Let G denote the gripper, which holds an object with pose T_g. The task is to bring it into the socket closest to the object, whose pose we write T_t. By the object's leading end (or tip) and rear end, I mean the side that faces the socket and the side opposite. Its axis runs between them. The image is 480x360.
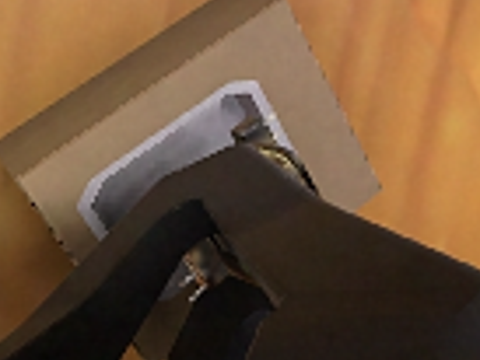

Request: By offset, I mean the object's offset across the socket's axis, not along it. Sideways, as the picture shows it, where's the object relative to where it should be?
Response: Too far left

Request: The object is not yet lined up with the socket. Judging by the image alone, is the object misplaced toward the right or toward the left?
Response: Toward the left

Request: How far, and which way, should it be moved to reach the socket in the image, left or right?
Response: 1 mm right

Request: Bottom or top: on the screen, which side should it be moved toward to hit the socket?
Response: bottom

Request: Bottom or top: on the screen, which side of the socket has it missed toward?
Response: top

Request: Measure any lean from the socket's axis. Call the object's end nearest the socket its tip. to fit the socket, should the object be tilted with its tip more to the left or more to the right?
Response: right

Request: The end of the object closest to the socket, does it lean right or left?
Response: It leans left.

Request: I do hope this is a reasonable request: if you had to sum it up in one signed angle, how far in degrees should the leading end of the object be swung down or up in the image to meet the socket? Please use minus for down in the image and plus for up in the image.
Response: +5°
